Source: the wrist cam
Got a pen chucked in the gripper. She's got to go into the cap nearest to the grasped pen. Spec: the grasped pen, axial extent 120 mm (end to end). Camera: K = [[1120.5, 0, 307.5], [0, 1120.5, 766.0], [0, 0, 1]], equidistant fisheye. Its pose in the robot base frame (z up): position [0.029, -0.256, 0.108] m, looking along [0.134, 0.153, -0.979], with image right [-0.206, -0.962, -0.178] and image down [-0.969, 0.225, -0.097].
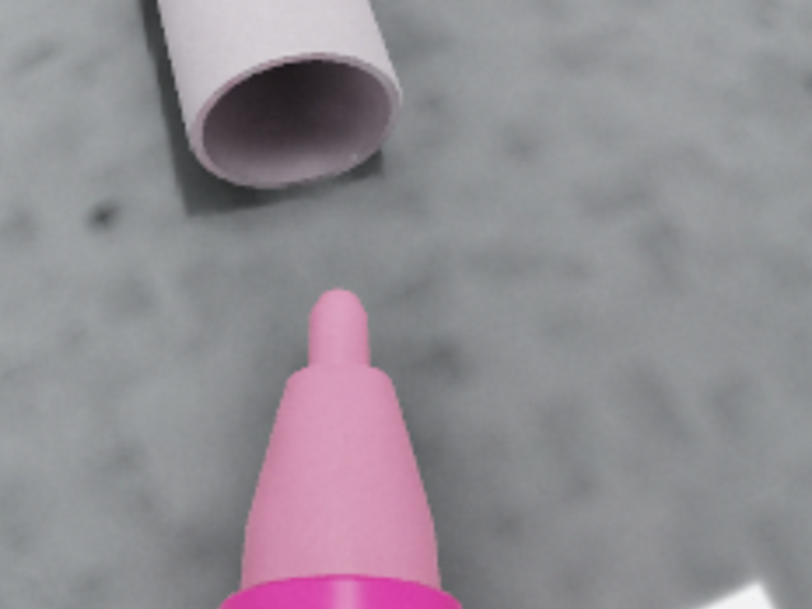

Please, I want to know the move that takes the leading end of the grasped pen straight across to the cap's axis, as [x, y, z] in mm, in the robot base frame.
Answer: [0.0, -0.5, 1.8]

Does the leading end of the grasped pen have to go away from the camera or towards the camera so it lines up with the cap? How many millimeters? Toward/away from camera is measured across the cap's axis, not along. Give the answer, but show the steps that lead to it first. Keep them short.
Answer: Leading end at [338, 298], cap at [297, 124]
Gap along the axis ≈ 15.1 mm
Pushed straight in, it lands at [294, 140]
Its miss has a component of 14.8 px away from the camera
Scale that way ≈ 8.06 px/mm
Offset = 14.8 / 8.06 = 1.8 mm
Answer: 1.8 mm towards

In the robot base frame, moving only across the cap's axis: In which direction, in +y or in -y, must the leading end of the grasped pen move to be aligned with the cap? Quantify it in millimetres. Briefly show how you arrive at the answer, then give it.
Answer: Move right ≈ 0.5 mm, along [0.00, -1.00, -0.02]
Move away from the camera ≈ -1.8 mm, along [0.00, 0.02, -1.00]
y: 0.5 × -1.0 + -1.8 × 0.02 = -0.5 mm
Answer: 0.5 mm -y

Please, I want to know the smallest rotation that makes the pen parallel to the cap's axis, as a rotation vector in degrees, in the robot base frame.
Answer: [0, -1, 12]

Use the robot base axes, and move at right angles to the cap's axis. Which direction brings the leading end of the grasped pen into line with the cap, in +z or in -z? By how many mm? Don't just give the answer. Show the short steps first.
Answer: Move right ≈ 0.5 mm, along [0.00, -1.00, -0.02]
Move away from the camera ≈ -1.8 mm, along [0.00, 0.02, -1.00]
z: 0.5 × -0.02 + -1.8 × -1.0 = 1.8 mm
Answer: 1.8 mm +z

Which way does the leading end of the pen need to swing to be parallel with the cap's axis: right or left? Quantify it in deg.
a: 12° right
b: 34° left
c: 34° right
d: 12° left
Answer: d

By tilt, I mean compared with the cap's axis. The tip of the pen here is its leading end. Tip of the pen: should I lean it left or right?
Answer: Left.

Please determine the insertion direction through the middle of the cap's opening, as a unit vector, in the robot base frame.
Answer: [1.00, 0.00, 0.00]
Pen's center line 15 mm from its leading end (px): [340, 495]
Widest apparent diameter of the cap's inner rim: 193 px
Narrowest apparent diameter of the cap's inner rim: 117 px
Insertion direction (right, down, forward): [-0.21, -0.97, 0.13]
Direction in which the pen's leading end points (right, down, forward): [0.00, -0.99, 0.11]
